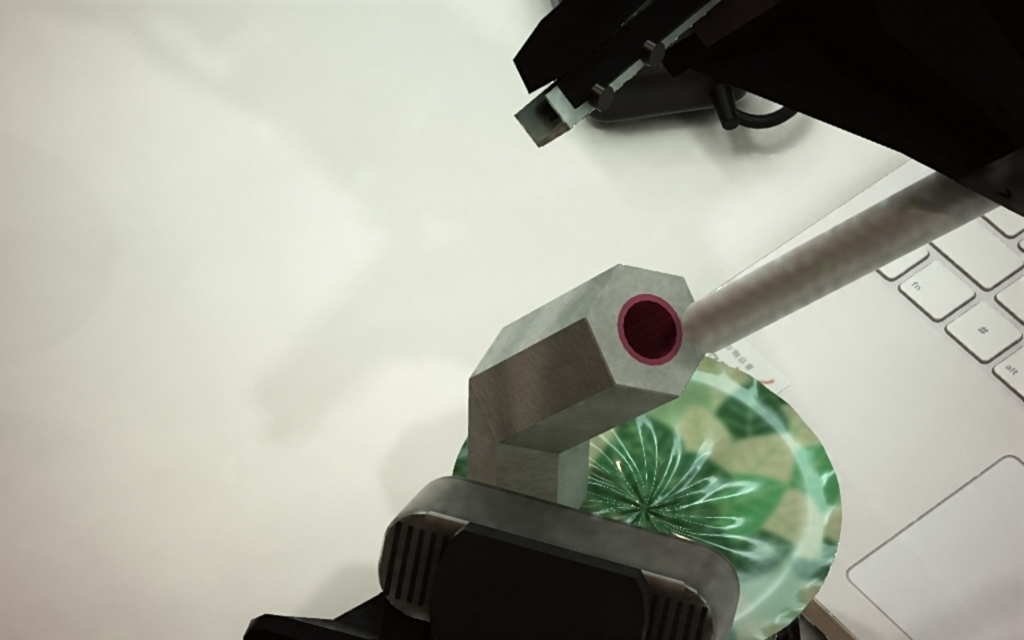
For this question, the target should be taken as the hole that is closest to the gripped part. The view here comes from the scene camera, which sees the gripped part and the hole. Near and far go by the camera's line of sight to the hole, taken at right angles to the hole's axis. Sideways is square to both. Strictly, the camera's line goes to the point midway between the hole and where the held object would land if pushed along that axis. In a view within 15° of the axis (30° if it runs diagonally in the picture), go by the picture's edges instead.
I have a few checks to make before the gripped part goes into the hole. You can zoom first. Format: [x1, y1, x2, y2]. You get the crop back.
[580, 250, 810, 480]
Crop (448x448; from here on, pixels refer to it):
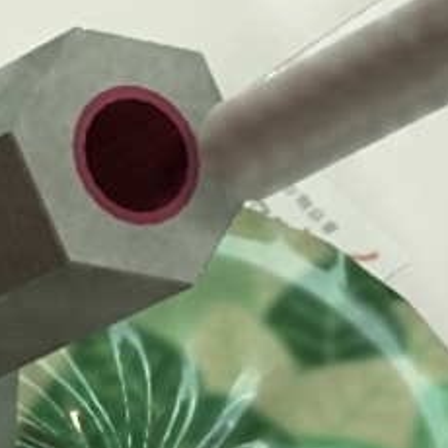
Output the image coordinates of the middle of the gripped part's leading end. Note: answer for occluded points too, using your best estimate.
(244, 150)
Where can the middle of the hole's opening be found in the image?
(136, 155)
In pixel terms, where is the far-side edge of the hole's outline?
(181, 132)
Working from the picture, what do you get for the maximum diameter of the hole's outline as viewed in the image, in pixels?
118 px
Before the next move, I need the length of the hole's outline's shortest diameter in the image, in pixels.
99 px
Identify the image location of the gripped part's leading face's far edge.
(283, 130)
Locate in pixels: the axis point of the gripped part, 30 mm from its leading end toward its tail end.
(389, 73)
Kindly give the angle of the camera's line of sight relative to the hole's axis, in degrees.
32°
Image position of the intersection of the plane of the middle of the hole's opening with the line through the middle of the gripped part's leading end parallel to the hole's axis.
(164, 190)
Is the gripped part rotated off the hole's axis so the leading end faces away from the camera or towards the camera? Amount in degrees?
towards, 1°
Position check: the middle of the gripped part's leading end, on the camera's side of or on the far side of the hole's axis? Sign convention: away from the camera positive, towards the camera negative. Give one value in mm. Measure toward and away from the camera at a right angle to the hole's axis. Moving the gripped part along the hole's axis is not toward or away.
1
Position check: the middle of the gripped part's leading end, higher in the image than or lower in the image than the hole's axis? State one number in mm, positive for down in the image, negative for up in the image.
5
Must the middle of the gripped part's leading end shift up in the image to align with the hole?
yes
